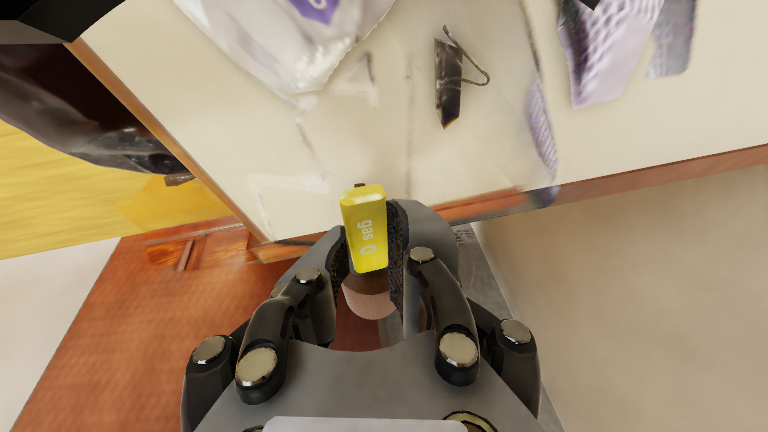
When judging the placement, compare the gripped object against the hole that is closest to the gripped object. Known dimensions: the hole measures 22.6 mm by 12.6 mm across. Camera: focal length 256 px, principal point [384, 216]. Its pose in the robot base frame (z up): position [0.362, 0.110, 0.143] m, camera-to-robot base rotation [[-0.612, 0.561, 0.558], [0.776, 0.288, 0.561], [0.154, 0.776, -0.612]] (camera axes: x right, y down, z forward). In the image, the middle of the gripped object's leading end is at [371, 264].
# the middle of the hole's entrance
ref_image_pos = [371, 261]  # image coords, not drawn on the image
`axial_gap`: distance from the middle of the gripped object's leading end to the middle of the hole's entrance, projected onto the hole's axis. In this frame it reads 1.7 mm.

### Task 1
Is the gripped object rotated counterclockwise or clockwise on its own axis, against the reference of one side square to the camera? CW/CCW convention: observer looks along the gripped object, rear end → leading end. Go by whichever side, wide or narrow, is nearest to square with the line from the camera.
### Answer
Counterclockwise
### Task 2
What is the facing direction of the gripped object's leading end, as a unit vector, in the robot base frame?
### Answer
[0.77, 0.63, 0.05]
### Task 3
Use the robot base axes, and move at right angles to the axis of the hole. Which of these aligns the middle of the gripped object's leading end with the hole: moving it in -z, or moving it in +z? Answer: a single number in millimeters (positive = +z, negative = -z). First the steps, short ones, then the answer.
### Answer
Move right ≈ 0.2 mm, along [-0.62, 0.78, 0.05]
Move away from the camera ≈ 2.6 mm, along [-0.03, 0.04, -1.00]
z: 0.2 × 0.05 + 2.6 × -1.0 = -2.6 mm
=> -2.6
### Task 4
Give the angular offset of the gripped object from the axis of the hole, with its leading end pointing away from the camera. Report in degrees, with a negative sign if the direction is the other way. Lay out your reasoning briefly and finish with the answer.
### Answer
If it were straight, the gripped object would be seen about 28° from end-on
It's seen about 30° from end-on
Its rear end leans 30 - 28 = 2° away from the camera, so its leading end points towards the camera
=> -2
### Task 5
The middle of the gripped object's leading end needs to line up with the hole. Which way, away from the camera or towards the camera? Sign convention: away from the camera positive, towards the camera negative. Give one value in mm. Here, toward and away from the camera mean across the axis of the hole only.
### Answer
2.6
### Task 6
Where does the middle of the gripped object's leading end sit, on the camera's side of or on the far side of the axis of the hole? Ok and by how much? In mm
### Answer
2.6 mm to the camera's side
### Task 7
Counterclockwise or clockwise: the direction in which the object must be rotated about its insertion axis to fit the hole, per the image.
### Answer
clockwise
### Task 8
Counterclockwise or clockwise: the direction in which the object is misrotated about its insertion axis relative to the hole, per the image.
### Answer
counterclockwise
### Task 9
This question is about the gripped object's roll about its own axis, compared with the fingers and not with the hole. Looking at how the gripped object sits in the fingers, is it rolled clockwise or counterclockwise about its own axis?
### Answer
Counterclockwise
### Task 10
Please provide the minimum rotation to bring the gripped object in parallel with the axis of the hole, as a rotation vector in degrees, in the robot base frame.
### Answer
[-2, 2, -1]
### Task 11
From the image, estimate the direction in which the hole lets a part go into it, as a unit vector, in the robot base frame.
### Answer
[0.79, 0.62, 0.00]
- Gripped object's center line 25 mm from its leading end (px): [368, 240]
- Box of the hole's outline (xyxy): [353, 251, 389, 272]
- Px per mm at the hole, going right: 1.6
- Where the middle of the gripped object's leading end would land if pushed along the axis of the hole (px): [371, 265]
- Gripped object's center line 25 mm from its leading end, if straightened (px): [369, 242]
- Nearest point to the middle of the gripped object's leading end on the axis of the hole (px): [371, 260]
